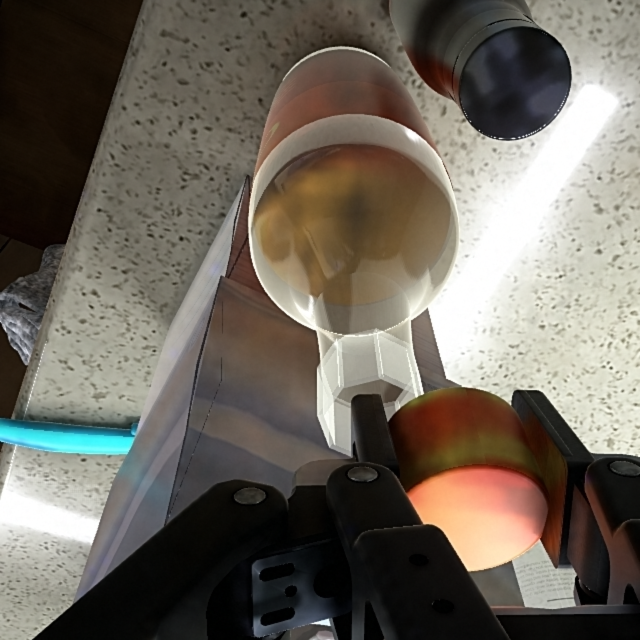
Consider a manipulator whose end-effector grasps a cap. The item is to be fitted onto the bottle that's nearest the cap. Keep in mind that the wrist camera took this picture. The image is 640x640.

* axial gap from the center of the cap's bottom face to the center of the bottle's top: 9 mm
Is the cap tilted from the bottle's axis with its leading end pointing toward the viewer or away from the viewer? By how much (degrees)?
toward, 4°
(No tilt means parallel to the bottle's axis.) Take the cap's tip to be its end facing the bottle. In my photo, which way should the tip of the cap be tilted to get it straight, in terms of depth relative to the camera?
Away from the camera
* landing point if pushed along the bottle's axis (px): (444, 414)
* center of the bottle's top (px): (373, 419)
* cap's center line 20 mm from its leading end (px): (467, 511)
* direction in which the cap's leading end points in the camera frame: [-0.02, -0.57, 0.82]
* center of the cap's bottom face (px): (450, 439)
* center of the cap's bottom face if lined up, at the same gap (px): (376, 444)
